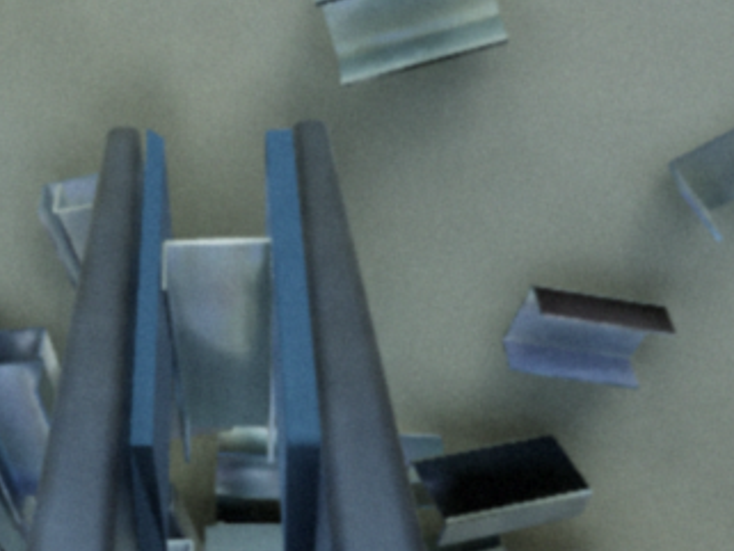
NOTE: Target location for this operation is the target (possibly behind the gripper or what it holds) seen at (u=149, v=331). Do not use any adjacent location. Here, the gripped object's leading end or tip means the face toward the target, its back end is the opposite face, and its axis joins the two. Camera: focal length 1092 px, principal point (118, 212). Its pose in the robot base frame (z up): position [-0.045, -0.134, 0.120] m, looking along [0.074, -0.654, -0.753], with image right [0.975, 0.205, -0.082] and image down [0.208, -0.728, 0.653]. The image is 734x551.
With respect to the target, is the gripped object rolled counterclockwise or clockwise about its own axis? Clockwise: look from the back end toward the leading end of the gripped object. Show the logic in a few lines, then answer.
Across its leading end, its midline runs from (174, 345) to (273, 343)
Matched to the target, that would run from (176, 350) to (272, 338)
So it's rolled about 12° clockwise
Final answer: clockwise

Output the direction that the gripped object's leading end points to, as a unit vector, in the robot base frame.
[-0.10, 0.25, -0.96]

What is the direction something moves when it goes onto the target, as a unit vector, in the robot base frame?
[0.00, 0.00, -1.00]

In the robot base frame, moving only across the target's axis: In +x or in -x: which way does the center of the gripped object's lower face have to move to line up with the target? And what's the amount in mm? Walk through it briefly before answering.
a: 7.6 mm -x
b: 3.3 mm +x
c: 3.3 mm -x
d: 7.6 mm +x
Move right ≈ -10.0 mm, along [0.98, 0.21, 0.00]
Move away from the camera ≈ 10.3 mm, along [0.21, -0.98, 0.00]
x: -10.0 × 0.98 + 10.3 × 0.21 = -7.6 mm
Final answer: a

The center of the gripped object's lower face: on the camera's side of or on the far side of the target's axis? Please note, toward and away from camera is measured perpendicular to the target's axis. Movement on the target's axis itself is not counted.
camera's side

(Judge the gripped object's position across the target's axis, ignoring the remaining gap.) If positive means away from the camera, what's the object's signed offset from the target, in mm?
-10.3 mm

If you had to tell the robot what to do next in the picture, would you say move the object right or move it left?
I'd say move it left.

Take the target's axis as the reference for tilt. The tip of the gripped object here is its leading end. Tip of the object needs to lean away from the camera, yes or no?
Yes

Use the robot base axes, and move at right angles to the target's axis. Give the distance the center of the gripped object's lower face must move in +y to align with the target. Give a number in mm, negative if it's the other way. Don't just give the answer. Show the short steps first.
Move right ≈ -10.0 mm, along [0.98, 0.21, 0.00]
Move away from the camera ≈ 10.3 mm, along [0.21, -0.98, 0.00]
y: -10.0 × 0.21 + 10.3 × -0.98 = -12.2 mm
Final answer: -12.2

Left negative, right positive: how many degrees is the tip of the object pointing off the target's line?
-3°

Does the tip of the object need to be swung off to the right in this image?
Yes.

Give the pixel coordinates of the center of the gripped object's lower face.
(223, 344)

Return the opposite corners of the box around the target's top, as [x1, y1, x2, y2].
[49, 195, 234, 441]

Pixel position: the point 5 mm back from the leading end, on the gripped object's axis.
(224, 380)

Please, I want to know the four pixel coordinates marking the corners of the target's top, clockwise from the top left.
(49, 213), (144, 195), (234, 431), (154, 441)

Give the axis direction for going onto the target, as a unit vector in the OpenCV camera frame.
[0.08, -0.65, 0.75]

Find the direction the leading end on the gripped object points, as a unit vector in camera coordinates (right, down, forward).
[0.03, -0.83, 0.56]

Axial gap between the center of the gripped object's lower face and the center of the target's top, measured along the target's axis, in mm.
11.0 mm

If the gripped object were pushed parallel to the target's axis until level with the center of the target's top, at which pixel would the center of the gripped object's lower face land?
(224, 284)

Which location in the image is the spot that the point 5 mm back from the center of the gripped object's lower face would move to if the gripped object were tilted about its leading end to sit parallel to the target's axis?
(223, 374)
